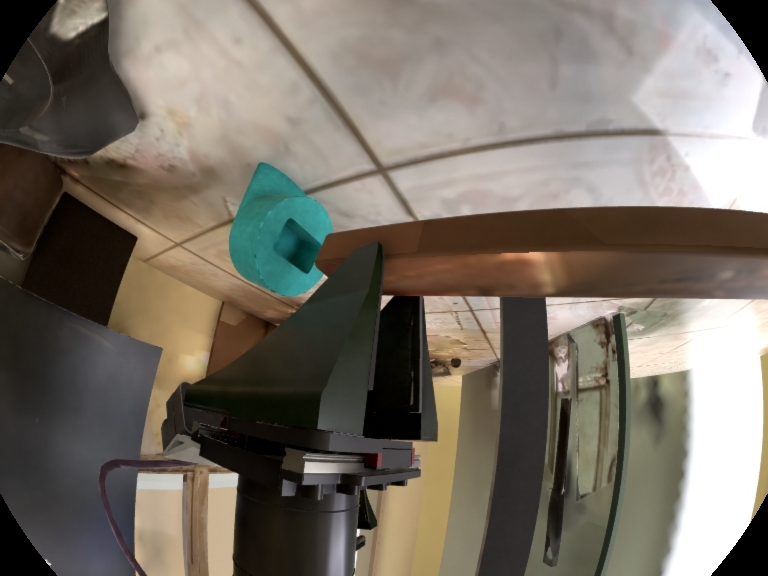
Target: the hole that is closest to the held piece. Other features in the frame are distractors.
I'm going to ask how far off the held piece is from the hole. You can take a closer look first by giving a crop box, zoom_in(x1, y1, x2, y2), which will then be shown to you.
zoom_in(230, 80, 600, 450)
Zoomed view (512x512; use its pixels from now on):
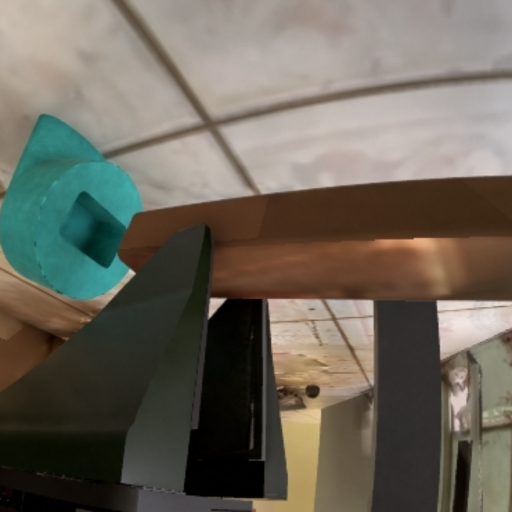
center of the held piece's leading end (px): [152, 256]
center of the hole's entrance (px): [95, 231]
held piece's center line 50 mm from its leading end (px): [260, 251]
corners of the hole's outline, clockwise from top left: [82, 188], [129, 229], [107, 270], [56, 233]
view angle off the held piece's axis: 47.9°
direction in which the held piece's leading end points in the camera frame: [-0.83, -0.01, 0.56]
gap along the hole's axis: 33 mm
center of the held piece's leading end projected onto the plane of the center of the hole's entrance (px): [101, 243]
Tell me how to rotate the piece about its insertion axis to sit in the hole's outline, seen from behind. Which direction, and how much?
Counterclockwise, 4.3 degrees
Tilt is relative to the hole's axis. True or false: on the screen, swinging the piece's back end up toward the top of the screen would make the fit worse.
True
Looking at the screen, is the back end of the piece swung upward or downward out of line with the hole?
upward
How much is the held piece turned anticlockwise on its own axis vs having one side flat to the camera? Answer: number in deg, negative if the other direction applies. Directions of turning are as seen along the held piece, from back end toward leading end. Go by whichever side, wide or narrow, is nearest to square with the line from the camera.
-34.1
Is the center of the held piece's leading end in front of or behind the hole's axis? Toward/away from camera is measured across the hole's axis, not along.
behind
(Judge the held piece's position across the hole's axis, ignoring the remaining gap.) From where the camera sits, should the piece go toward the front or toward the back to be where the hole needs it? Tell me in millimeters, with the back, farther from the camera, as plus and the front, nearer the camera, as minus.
-5 mm
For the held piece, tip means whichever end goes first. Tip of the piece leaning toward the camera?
No
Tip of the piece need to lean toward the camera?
Yes
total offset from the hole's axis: 7 mm
